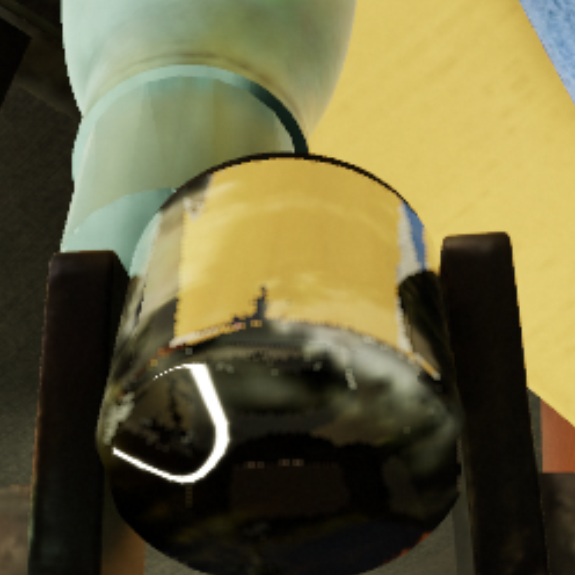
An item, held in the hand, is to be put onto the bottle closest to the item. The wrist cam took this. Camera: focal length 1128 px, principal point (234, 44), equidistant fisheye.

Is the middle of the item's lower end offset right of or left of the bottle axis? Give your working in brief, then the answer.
Leading end at (286, 278), bottle at (181, 296)
Gap along the axis ≈ 2.5 mm
Pushed straight on, it lands at (285, 267)
Its miss has a component of 103.5 px right
Scale that way ≈ 8.04 px/mm
Offset = 103.5 / 8.04 = 12.9 mm
=> Right
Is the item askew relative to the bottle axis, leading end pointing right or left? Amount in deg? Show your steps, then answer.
Leading end at (286, 278)
30 mm back along its center line: (286, 455)
If it were straight, that would be at (292, 450)
The difference has a component of 5.4 px left
At about 10.0 px/mm, that's 5.4 / 10.0 = 0.5 mm
Its back end leans asin(0.5 / 30) = 1° that way, so its leading end points right
=> Right, 1°
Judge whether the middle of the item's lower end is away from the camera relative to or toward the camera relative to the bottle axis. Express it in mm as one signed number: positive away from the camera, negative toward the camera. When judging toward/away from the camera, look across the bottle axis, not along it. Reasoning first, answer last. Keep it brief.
Leading end at (286, 278), bottle at (181, 296)
Gap along the axis ≈ 2.5 mm
Pushed straight on, it lands at (285, 267)
Its miss has a component of 32.5 px toward the camera
Scale that way ≈ 6.48 px/mm
Offset = 32.5 / 6.48 = 5.0 mm
=> -5.0
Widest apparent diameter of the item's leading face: 296 px
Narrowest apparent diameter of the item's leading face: 236 px
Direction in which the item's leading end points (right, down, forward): [0.04, -0.42, 0.91]
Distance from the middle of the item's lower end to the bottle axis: 13.8 mm
